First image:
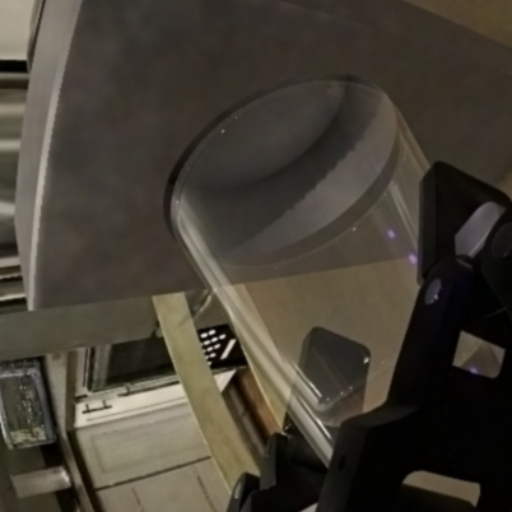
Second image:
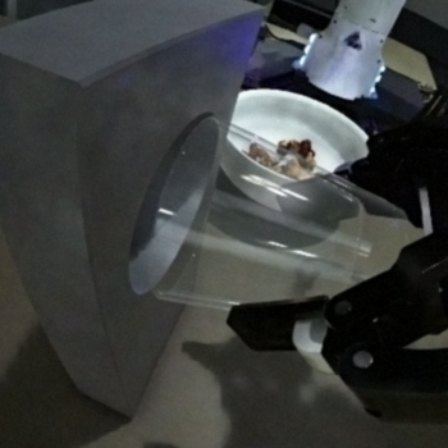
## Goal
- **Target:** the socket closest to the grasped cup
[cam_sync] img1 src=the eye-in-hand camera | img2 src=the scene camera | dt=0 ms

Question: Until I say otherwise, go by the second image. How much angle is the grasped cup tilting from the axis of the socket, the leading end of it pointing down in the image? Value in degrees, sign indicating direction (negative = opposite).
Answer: +5
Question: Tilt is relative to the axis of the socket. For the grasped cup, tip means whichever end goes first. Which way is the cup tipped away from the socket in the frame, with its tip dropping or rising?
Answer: dropping
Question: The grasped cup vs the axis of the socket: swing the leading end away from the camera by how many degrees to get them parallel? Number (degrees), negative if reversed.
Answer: -1
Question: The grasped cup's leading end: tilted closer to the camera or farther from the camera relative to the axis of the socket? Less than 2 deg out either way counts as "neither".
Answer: neither
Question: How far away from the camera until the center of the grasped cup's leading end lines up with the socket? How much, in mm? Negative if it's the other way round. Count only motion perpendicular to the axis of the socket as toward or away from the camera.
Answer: -0.6
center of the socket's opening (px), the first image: [287, 178]
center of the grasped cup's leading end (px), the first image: [295, 188]
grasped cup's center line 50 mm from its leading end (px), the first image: [376, 327]
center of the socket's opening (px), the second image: [177, 204]
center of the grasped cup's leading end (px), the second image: [189, 207]
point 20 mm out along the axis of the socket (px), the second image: [222, 223]
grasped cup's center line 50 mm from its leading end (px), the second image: [307, 244]
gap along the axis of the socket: 4.8 mm
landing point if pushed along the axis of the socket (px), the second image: [178, 203]
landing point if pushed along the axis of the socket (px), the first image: [288, 177]
